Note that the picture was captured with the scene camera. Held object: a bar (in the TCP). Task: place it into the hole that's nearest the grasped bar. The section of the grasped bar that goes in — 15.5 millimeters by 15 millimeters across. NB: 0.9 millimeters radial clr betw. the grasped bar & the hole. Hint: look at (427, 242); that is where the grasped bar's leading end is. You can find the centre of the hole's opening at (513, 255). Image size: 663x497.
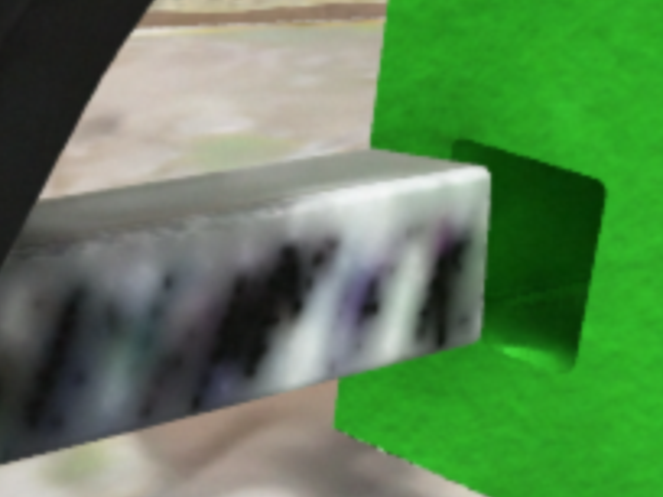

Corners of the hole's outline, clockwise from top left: (453, 134), (608, 181), (573, 379), (425, 322)
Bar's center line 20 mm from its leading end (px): (264, 278)
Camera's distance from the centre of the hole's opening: 18.9 cm
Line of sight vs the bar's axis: 42°
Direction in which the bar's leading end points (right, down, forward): [0.74, -0.22, 0.63]
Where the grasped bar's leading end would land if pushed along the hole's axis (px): (462, 235)

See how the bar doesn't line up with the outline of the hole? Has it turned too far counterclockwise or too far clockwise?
counterclockwise

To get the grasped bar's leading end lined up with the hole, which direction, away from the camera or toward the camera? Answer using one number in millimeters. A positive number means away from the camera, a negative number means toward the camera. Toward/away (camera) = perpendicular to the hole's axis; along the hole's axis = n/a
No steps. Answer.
-5

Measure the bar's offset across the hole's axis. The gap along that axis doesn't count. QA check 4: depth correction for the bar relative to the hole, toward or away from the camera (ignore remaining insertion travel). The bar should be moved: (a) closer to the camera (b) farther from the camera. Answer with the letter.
a

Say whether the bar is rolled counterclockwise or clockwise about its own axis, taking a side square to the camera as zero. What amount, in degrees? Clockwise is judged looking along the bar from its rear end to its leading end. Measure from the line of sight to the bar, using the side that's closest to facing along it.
18° clockwise
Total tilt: 1°
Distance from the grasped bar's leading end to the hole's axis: 6 mm
